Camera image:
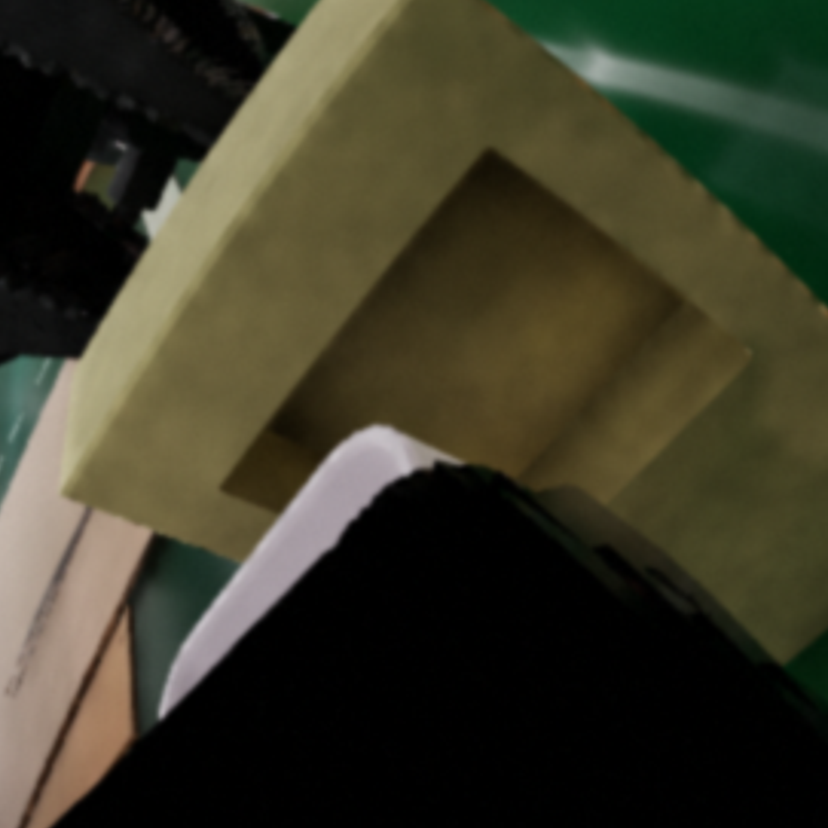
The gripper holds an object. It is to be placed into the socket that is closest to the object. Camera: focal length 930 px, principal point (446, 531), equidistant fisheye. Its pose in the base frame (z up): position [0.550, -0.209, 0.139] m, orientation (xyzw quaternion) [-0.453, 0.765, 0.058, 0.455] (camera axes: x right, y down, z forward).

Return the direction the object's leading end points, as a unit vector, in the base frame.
[0.99, 0.11, 0.00]
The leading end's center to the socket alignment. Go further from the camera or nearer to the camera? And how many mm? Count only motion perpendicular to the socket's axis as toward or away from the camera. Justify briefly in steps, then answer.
Leading end at (416, 610), socket at (499, 416)
Gap along the axis ≈ 12.7 mm
Pushed straight in, it lands at (393, 531)
Its miss has a component of 71.0 px further from the camera
Scale that way ≈ 6.39 px/mm
Offset = 71.0 / 6.39 = 11.1 mm
So: 11.1 mm nearer
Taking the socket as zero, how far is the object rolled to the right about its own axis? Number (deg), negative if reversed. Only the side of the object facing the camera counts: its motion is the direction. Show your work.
Across its leading end, its midline runs from (327, 703) to (523, 499)
Matched to the socket, that would run from (326, 703) to (523, 500)
So it's rolled about 0°
So: 0
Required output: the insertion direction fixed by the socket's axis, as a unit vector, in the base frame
[0.99, 0.10, 0.00]
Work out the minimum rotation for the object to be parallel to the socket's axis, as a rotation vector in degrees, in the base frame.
[0, 0, 0]
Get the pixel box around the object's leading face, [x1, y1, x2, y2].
[169, 419, 649, 737]
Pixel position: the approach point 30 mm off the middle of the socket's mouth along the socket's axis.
(593, 620)
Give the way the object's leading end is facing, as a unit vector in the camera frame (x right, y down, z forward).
[-0.24, -0.68, 0.69]
